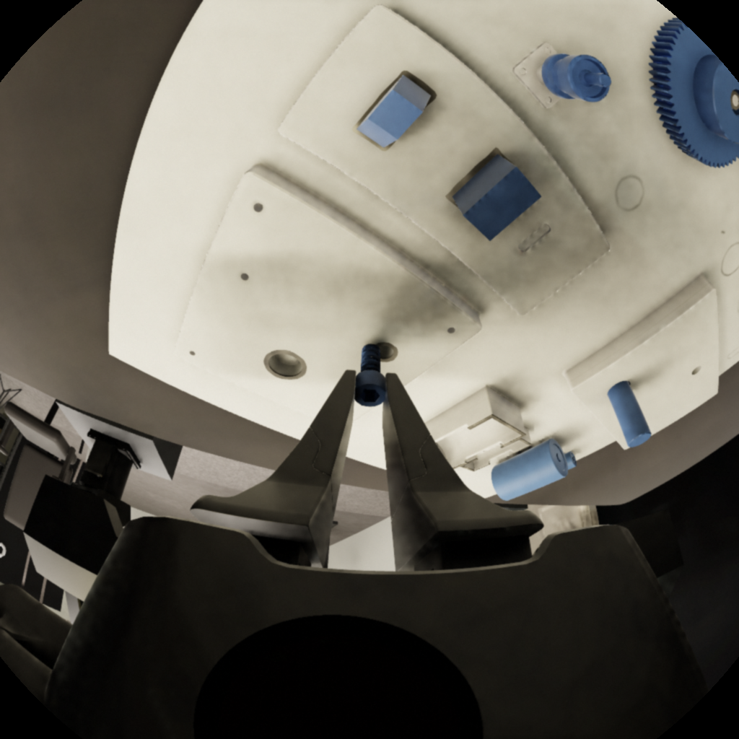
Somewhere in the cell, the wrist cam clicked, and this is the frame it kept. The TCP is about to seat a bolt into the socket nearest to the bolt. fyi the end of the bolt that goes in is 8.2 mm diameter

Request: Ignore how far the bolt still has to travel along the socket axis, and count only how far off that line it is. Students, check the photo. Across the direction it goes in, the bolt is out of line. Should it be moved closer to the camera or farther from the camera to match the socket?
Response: Farther
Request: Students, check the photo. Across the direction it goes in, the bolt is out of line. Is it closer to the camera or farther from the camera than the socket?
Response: Closer
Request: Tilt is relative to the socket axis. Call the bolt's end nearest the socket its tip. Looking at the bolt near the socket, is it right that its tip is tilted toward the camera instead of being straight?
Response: No
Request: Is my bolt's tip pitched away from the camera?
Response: Yes.
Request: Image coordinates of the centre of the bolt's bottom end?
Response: x=371, y=350
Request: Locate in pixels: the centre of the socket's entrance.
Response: x=384, y=352
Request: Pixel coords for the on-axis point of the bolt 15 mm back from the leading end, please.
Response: x=370, y=372
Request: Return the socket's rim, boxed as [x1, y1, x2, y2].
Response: [374, 345, 393, 359]
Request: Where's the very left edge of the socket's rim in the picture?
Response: x=374, y=352
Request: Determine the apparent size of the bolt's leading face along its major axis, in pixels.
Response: 18
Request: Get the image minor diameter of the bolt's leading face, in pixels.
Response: 14
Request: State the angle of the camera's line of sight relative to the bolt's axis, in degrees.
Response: 38
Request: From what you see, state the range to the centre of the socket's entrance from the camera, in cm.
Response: 14.6 cm
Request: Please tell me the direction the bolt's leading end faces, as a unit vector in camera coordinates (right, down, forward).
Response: [0.02, -0.66, 0.75]
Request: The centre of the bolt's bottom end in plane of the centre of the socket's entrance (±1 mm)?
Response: yes
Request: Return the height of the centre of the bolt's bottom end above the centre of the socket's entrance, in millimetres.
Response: 1
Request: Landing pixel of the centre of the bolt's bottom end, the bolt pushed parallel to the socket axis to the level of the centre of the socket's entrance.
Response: x=371, y=348
